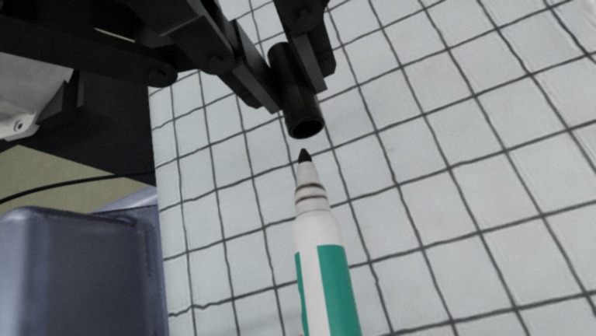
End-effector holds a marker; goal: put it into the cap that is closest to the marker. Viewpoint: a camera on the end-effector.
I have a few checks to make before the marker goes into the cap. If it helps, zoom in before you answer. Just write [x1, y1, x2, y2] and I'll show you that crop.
[250, 100, 370, 220]
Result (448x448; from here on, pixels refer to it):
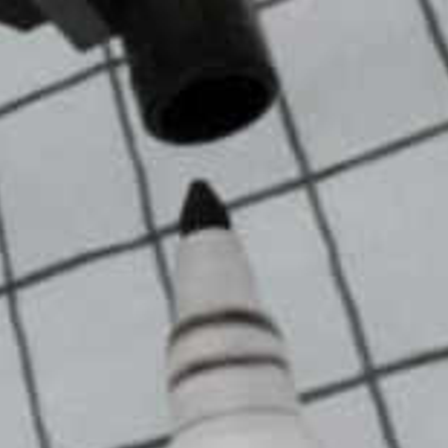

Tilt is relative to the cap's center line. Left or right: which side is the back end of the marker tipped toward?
Left

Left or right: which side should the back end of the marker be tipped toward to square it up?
Right

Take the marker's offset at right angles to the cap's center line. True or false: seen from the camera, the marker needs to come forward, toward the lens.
False

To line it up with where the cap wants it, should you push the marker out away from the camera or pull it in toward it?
Push out

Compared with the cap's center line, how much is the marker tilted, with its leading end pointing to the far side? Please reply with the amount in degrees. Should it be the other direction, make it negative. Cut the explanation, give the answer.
+9.7

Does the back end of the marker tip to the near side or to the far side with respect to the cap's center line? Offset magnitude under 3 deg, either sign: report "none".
Near side

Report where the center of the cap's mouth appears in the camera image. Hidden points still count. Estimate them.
(213, 108)

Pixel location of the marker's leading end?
(198, 182)

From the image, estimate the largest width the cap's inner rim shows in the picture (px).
115

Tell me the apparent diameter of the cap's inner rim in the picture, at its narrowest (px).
57

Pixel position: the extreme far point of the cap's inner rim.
(221, 135)

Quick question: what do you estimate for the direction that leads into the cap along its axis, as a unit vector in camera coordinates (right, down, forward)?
[-0.27, -0.88, 0.39]

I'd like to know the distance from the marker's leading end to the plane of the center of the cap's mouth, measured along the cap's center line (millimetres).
9.8

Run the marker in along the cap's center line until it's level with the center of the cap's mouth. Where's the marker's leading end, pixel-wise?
(173, 104)

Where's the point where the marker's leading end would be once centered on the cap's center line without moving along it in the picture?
(239, 184)
